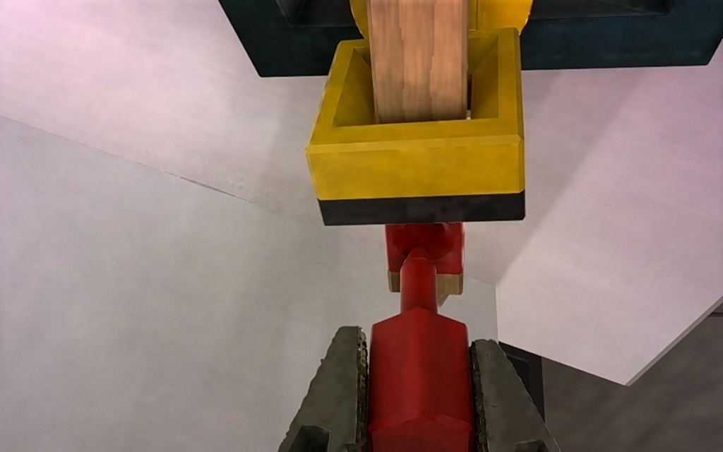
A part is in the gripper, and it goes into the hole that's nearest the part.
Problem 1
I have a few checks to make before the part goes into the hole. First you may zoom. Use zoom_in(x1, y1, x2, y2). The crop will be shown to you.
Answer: zoom_in(340, 160, 530, 350)
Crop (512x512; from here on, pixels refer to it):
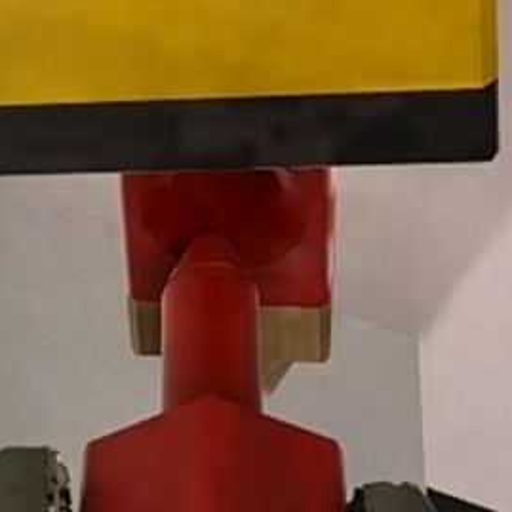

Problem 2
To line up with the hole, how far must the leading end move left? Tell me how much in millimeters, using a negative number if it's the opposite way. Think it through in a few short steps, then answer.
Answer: Leading end at [209, 248], hole at [224, 210]
Gap along the axis ≈ 2.2 mm
Pushed straight in, it lands at [212, 228]
Its miss has a component of 10.0 px left
Scale that way ≈ 13.34 px/mm
Offset = 10.0 / 13.34 = 0.7 mm
=> -0.7

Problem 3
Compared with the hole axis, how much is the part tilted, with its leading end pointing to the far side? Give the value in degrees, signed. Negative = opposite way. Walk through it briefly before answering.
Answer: If it were straight, the part would be seen about 44° from end-on
It's seen about 45° from end-on
Its back end leans 45 - 44 = 1° to the far side, so its leading end points to the near side
=> -1

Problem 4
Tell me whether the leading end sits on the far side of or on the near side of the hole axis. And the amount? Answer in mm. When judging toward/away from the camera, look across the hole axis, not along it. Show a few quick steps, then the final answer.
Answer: Leading end at [209, 248], hole at [224, 210]
Gap along the axis ≈ 2.2 mm
Pushed straight in, it lands at [212, 228]
Its miss has a component of 19.1 px to the far side
Scale that way ≈ 9.7 px/mm
Offset = 19.1 / 9.7 = 2.0 mm
=> far side, 2.0 mm

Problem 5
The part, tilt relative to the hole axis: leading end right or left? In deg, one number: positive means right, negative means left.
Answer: -5

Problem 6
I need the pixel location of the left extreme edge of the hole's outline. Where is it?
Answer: [147, 201]

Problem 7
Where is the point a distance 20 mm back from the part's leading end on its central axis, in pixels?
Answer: [212, 456]

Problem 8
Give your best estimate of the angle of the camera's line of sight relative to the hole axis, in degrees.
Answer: 43°

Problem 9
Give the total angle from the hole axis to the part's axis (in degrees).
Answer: 5°
